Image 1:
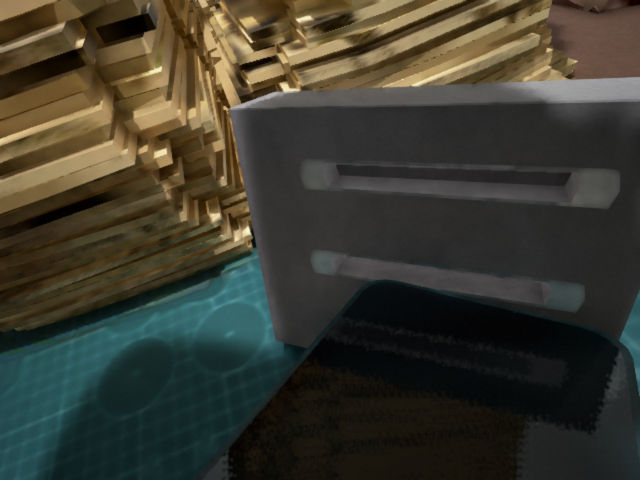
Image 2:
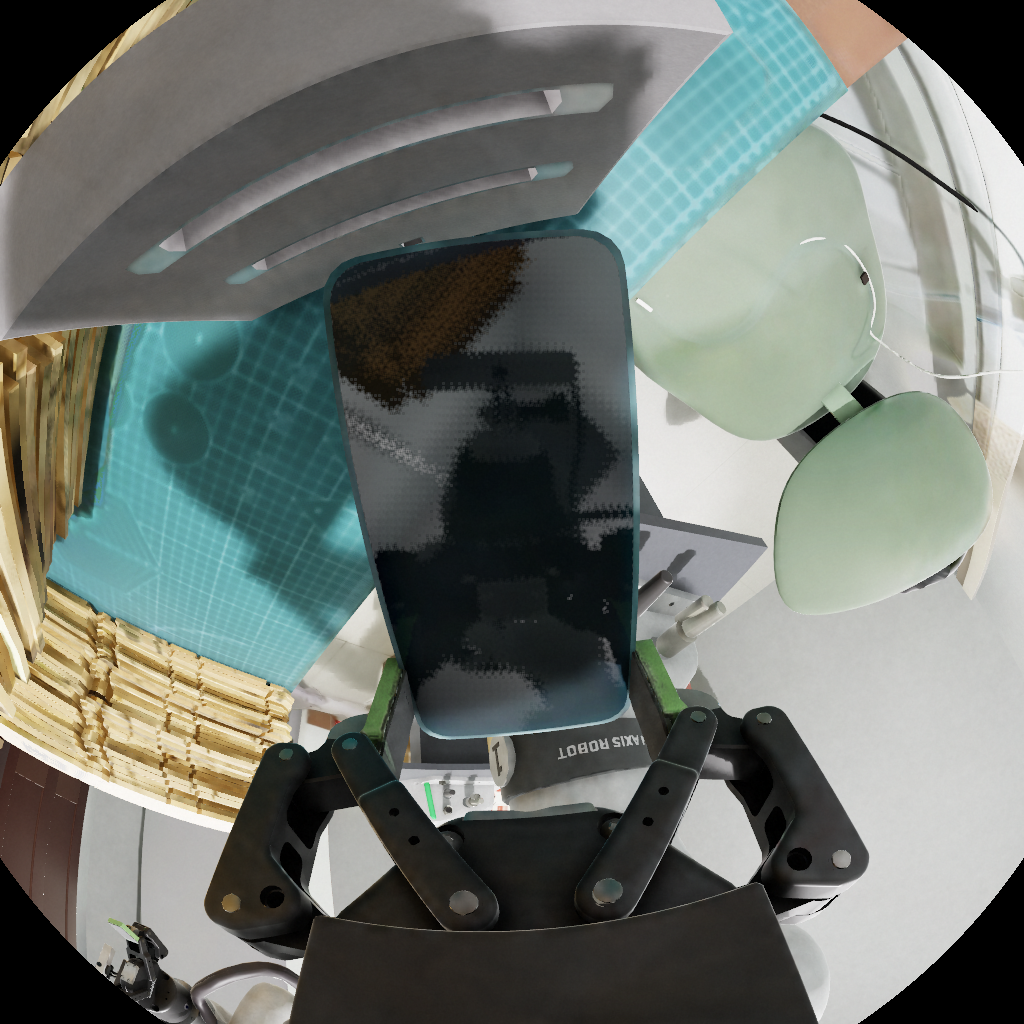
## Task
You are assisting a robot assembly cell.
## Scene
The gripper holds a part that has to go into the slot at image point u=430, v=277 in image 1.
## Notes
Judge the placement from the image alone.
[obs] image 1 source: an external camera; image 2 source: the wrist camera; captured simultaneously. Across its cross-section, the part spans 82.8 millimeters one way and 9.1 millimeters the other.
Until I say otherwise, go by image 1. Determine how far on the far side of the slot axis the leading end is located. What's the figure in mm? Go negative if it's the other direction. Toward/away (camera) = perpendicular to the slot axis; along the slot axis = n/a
-0.7
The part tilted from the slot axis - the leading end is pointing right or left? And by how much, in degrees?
Right, 9°
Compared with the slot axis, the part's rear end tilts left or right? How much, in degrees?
Left, 9°
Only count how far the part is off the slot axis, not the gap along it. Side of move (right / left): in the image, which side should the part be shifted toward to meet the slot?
Left
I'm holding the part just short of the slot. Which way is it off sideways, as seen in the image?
Right.
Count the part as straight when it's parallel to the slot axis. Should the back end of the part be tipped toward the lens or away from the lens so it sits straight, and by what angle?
Away from the lens, 3°
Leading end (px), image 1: [479, 309]
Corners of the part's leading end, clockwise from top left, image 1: [385, 276], [607, 328], [599, 351], [384, 295]
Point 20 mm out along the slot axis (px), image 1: [422, 309]
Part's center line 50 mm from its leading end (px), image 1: [439, 418]
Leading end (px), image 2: [468, 237]
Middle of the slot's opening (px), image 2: [387, 212]
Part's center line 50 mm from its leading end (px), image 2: [487, 416]
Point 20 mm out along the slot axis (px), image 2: [405, 275]
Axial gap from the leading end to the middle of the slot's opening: 14.6 mm
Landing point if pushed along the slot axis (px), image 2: [454, 191]
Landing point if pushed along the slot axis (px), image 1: [481, 284]
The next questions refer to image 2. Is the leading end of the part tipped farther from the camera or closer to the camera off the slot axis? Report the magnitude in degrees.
Farther, 3°
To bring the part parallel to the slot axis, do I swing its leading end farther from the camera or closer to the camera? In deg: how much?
Closer, 3°
